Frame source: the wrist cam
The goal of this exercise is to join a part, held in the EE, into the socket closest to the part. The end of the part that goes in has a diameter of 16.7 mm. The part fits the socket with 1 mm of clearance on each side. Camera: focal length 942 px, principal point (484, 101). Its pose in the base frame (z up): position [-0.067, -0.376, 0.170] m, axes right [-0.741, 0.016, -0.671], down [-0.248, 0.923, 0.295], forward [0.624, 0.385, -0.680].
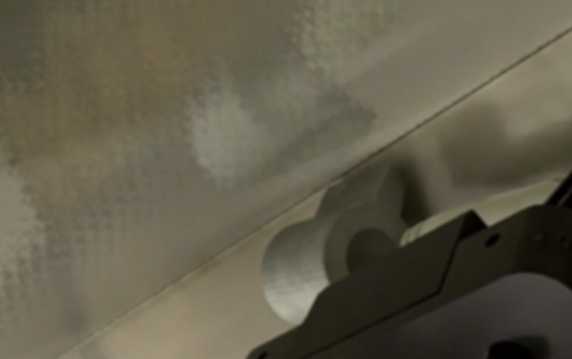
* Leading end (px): (418, 249)
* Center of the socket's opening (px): (373, 259)
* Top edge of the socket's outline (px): (366, 228)
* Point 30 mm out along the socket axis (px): (432, 245)
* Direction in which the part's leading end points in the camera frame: [-0.65, 0.29, 0.70]

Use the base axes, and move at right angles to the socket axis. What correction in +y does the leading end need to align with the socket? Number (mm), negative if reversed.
-1

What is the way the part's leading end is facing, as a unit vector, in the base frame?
[0.85, 0.53, 0.05]

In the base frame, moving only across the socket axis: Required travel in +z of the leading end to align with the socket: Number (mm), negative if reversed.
5

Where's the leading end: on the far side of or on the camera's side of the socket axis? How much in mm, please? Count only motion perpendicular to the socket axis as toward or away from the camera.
5 mm to the far side

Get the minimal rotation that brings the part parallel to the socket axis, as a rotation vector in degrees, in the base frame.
[-1, 2, -2]
